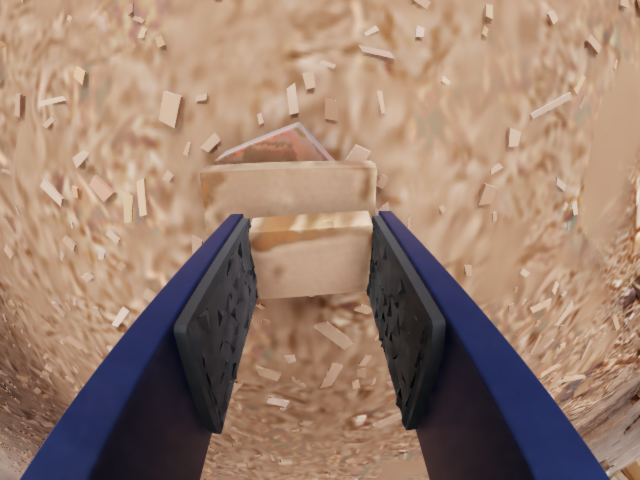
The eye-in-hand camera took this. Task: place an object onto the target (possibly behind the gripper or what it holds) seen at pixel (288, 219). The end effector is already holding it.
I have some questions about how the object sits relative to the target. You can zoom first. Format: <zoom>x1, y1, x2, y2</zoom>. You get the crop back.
<zoom>90, 60, 440, 410</zoom>
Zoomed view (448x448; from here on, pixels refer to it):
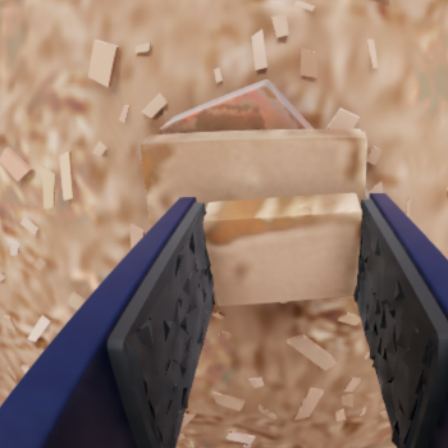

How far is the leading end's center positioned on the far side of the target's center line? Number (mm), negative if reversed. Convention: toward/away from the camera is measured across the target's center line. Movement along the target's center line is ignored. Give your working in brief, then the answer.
Leading end at (284, 242), target at (254, 204)
Gap along the axis ≈ 8.3 mm
Pushed straight on, it lands at (284, 226)
Its miss has a component of 19.5 px to the far side
Scale that way ≈ 3.68 px/mm
Offset = 19.5 / 3.68 = 5.3 mm
=> 5.3

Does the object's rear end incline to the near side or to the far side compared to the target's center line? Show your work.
Leading end at (284, 242)
10 mm back along its center line: (284, 268)
If it were straight, that would be at (284, 265)
The difference has a component of 3.4 px to the far side
At about 4.01 px/mm, that's 3.4 / 4.01 = 0.8 mm
Its rear end leans asin(0.8 / 10) = 5° that way, so its leading end points to the near side
=> far side

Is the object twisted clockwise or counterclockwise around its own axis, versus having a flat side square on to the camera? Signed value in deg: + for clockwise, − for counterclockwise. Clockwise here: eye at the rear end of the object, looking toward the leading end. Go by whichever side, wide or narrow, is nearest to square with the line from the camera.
-4

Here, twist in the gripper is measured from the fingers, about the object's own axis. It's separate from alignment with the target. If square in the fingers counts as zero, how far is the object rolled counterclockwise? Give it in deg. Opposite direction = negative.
3

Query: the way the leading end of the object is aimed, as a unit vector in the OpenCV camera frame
[-0.02, -0.53, 0.85]

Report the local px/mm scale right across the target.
4.1
